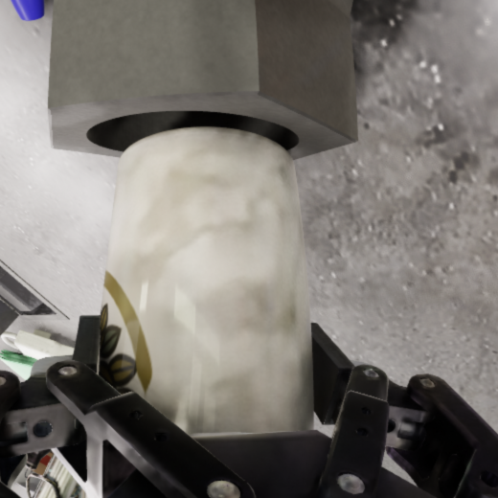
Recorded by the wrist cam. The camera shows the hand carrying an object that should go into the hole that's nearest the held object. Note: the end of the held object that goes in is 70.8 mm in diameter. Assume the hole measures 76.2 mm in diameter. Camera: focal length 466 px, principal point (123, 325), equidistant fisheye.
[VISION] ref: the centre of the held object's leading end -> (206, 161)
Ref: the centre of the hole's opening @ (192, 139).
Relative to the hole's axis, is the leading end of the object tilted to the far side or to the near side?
Far side

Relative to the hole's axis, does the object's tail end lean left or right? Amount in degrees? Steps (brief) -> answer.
Leading end at (206, 161)
50 mm back along its center line: (206, 293)
If it were straight, that would be at (202, 293)
The difference has a component of 2.8 px right
At about 2.72 px/mm, that's 2.8 / 2.72 = 1.0 mm
Its tail end leans asin(1.0 / 50) = 1° that way, so its leading end points left
=> Right, 1°

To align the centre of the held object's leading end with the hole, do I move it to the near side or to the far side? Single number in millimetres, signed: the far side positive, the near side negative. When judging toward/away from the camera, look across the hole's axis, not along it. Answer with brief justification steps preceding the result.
Leading end at (206, 161), hole at (192, 139)
Gap along the axis ≈ 6.9 mm
Pushed straight in, it lands at (206, 144)
Its miss has a component of 4.2 px to the far side
Scale that way ≈ 0.57 px/mm
Offset = 4.2 / 0.57 = 7.4 mm
=> -7.4

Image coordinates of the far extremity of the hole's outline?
(193, 158)

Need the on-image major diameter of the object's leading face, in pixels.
171 px

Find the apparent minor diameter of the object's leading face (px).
65 px

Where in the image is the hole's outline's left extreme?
(89, 140)

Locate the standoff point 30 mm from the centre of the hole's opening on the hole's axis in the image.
(191, 221)

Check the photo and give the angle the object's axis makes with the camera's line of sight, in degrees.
68°

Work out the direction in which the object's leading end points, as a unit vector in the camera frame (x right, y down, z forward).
[0.03, -1.00, 0.03]
